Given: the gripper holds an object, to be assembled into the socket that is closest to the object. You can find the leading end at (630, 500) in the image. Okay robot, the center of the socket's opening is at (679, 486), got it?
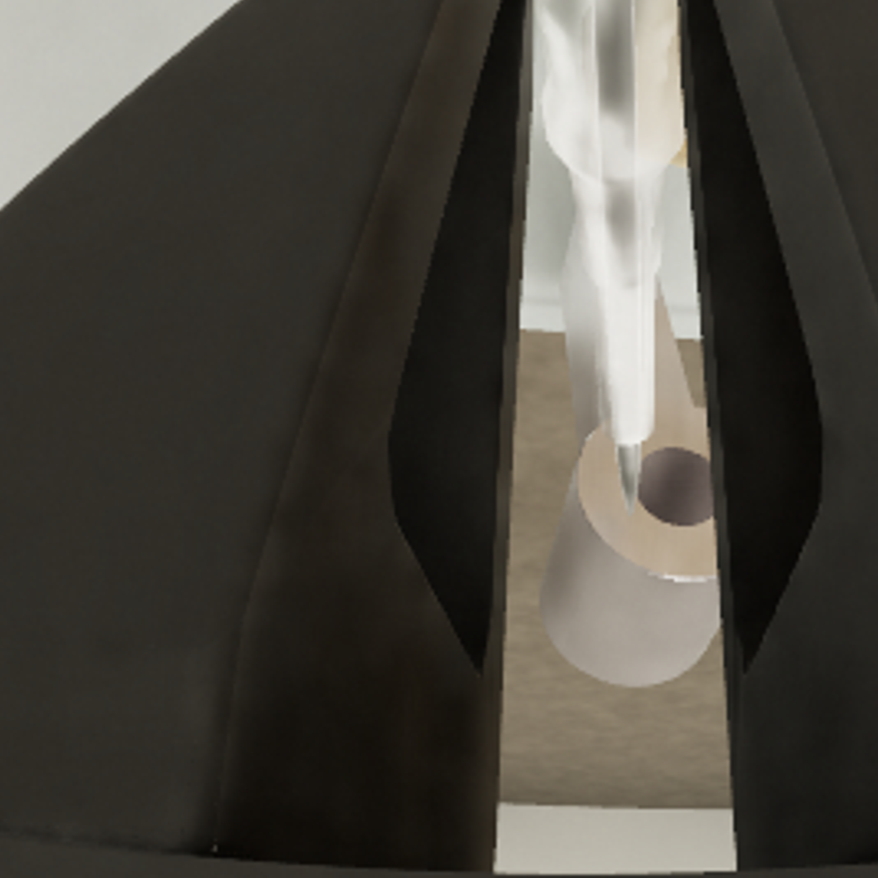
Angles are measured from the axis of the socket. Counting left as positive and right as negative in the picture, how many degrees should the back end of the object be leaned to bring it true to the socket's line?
-11.4°

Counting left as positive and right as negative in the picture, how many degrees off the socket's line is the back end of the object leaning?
11.4°

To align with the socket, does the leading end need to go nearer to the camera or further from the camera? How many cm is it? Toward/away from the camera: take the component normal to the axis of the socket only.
0.79 cm further

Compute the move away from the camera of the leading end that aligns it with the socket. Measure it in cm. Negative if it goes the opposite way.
0.79
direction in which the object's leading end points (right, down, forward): [0.03, 0.66, 0.75]
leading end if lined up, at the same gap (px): (687, 467)
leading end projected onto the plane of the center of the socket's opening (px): (623, 519)
